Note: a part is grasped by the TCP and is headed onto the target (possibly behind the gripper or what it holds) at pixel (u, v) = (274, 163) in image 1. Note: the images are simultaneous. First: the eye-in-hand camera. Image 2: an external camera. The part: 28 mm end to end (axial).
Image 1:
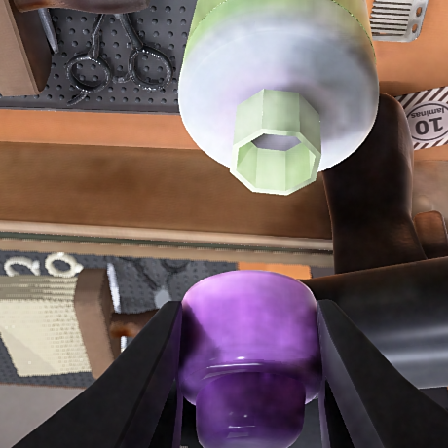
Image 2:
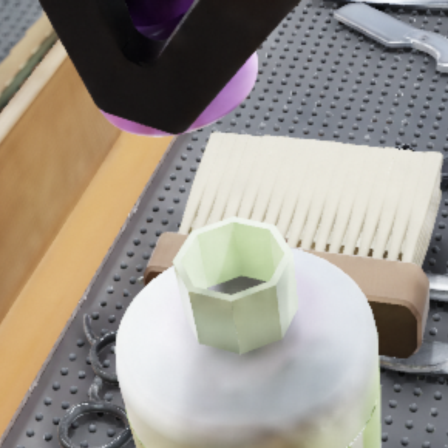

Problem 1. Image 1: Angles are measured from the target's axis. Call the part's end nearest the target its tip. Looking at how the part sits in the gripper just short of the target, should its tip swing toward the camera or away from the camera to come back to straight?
Its tip should swing 4.0° away from the camera.
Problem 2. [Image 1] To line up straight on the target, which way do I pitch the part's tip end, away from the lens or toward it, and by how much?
Away from the lens, 4.0°
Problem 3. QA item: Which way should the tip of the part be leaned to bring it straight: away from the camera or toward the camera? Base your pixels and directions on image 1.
The tip should be leaned 4.0° away from the camera.
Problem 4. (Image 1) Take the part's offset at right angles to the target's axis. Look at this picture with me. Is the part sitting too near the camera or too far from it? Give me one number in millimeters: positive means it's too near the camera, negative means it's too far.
-7.1 mm
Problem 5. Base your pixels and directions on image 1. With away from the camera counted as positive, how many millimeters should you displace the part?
-7.1 mm
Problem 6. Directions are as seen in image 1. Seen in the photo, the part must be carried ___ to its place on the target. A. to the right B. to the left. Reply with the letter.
A
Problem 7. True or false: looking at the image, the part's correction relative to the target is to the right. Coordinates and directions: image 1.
True
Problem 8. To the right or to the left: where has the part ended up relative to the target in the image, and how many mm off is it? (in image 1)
To the left, 4.1 mm
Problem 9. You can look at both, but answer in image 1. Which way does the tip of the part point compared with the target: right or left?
Left
